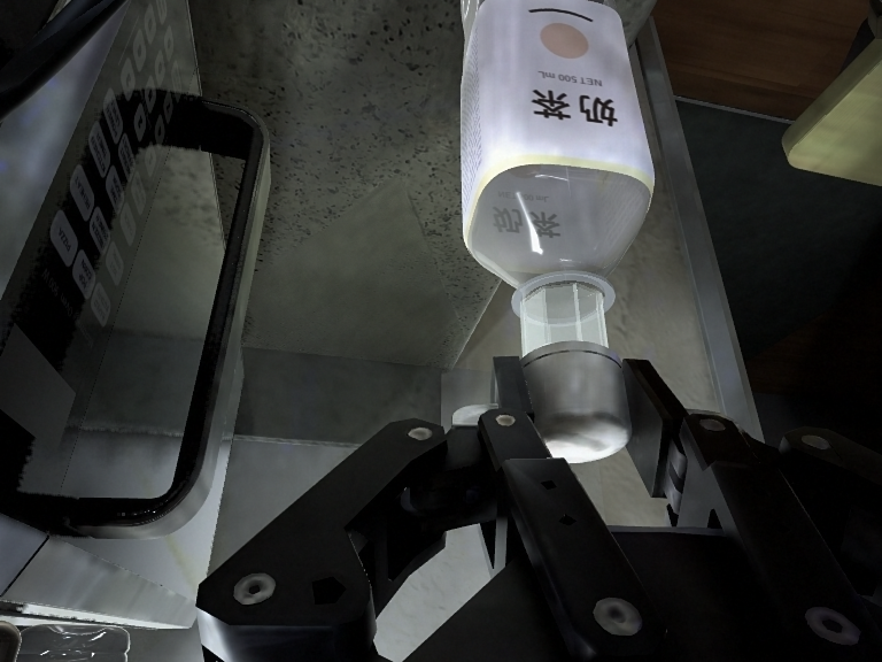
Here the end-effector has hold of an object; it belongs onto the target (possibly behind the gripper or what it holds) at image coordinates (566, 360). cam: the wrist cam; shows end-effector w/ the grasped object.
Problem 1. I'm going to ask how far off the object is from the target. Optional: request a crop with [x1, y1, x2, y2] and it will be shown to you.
[460, 310, 670, 520]
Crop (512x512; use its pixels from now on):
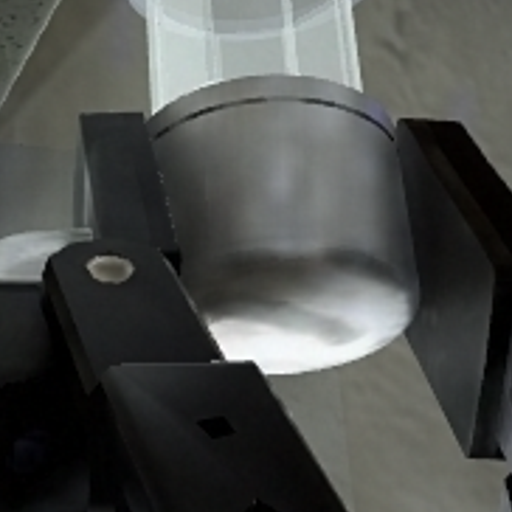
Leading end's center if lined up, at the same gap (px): (262, 156)
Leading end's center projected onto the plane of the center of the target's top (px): (258, 114)

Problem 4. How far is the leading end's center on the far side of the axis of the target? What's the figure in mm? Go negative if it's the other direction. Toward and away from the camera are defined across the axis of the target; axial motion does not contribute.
-2.5

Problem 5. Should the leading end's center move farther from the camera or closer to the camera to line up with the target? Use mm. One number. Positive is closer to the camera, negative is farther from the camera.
-2.5
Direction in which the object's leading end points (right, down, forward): [0.04, -0.82, 0.58]
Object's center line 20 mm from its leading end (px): (276, 302)

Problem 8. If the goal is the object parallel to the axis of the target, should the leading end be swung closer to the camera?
Yes

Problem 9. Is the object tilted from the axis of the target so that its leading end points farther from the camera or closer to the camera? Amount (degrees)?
Farther, 7°
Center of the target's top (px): (258, 123)
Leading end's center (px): (261, 147)
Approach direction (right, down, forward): [0.01, -0.88, 0.47]
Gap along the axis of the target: 4.4 mm
